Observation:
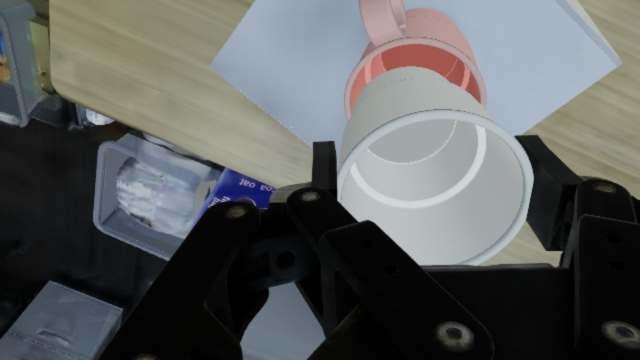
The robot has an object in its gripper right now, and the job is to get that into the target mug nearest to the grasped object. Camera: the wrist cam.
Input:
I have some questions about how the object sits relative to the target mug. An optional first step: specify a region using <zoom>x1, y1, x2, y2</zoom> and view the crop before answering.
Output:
<zoom>270, 0, 540, 270</zoom>
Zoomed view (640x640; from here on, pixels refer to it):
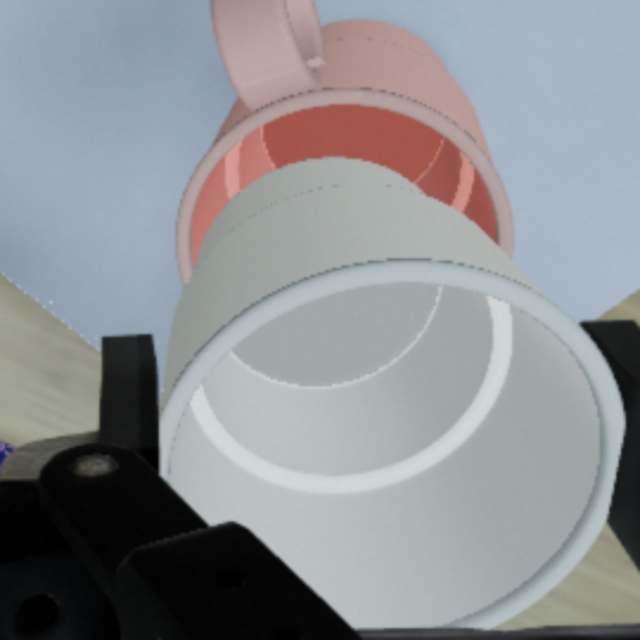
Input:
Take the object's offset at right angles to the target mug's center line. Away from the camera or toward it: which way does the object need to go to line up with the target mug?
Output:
toward
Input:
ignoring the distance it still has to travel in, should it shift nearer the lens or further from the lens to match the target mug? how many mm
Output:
nearer the lens, 1 mm
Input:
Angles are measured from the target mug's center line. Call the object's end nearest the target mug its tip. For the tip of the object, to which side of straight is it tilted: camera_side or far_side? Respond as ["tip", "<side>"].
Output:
["tip", "far_side"]
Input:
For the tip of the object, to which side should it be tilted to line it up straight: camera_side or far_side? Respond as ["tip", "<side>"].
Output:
["tip", "camera_side"]
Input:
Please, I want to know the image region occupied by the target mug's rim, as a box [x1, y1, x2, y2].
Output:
[188, 105, 497, 378]
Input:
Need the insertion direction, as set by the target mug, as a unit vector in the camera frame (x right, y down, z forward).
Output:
[0.20, -0.59, 0.78]
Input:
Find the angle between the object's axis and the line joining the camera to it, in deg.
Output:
25°
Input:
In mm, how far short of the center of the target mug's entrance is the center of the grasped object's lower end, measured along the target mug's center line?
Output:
9 mm
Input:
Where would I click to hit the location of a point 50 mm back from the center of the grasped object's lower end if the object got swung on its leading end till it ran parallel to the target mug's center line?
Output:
(300, 446)
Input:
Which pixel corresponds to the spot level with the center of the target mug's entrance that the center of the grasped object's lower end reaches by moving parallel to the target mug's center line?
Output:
(324, 256)
